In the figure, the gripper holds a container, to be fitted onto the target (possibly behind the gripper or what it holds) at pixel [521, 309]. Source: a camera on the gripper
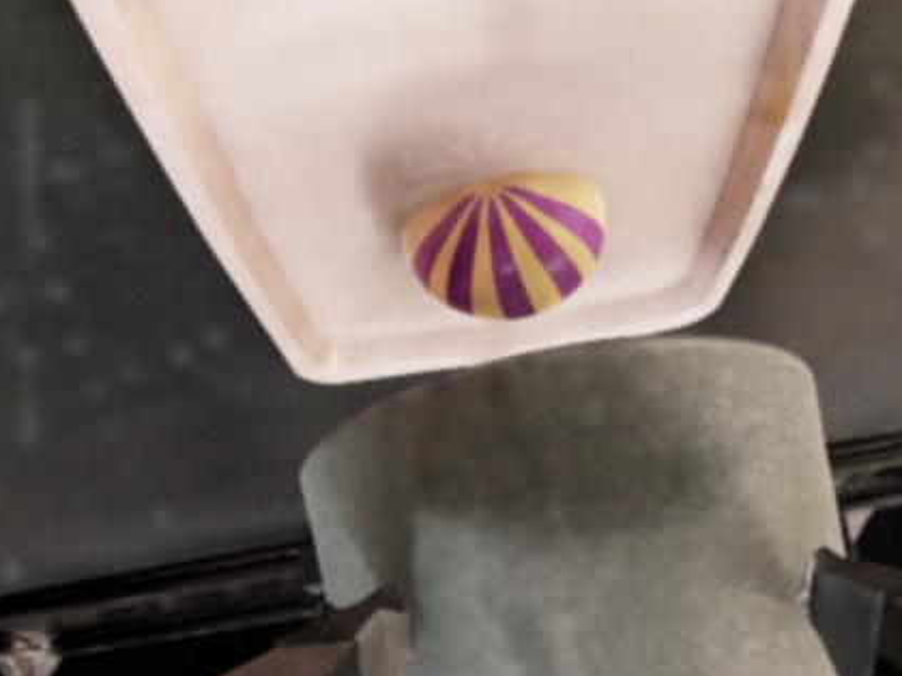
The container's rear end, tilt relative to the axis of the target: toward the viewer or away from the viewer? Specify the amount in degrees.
Away, 1 degree

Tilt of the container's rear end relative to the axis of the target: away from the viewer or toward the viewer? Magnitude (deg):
Away, 1 degree

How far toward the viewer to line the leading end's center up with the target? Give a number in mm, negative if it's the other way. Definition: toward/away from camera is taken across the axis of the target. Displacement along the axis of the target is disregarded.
-8.9

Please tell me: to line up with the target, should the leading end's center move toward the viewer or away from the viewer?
Away
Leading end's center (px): [561, 439]
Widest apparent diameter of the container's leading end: 515 px
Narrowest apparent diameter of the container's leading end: 154 px
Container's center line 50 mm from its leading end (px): [602, 644]
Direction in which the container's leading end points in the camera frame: [-0.18, -0.96, 0.21]
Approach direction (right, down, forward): [-0.19, -0.96, 0.23]
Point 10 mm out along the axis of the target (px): [528, 342]
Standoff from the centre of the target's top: 41.0 mm
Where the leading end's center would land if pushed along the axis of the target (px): [531, 291]
